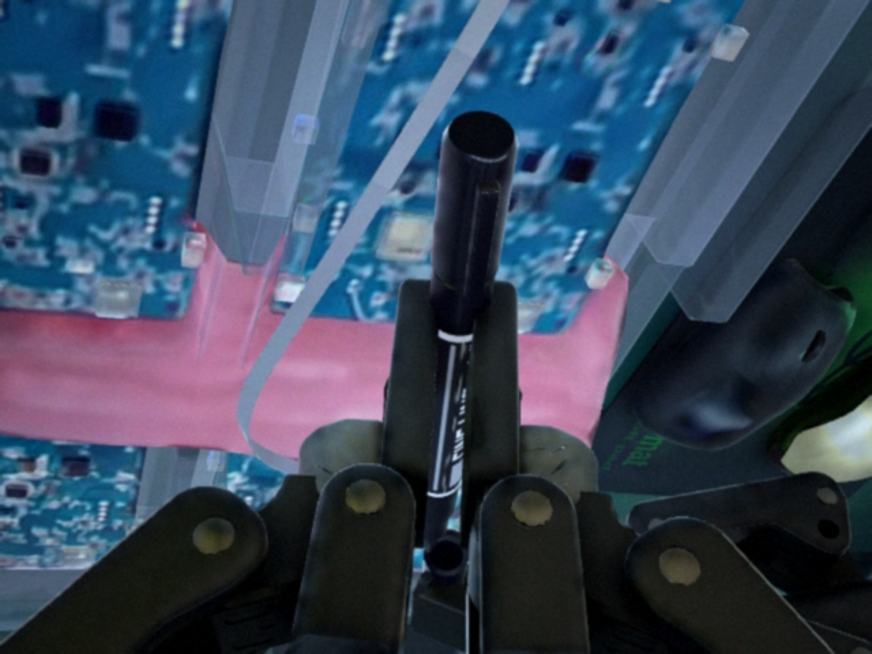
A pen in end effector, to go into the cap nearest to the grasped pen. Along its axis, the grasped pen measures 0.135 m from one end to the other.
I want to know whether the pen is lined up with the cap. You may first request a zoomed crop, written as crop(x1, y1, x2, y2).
crop(360, 460, 500, 600)
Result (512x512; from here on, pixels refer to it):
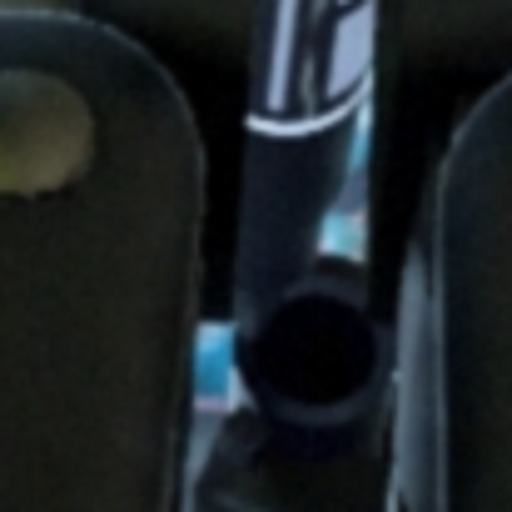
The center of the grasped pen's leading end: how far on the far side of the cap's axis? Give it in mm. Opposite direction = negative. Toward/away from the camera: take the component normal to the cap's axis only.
0
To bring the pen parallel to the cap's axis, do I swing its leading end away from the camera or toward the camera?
toward
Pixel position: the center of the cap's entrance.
[315, 349]
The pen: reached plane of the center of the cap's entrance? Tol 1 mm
yes
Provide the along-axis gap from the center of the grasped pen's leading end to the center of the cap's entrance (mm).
1
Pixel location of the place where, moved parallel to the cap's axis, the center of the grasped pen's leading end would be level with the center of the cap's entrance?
[248, 338]
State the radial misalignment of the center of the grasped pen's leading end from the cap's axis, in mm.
5
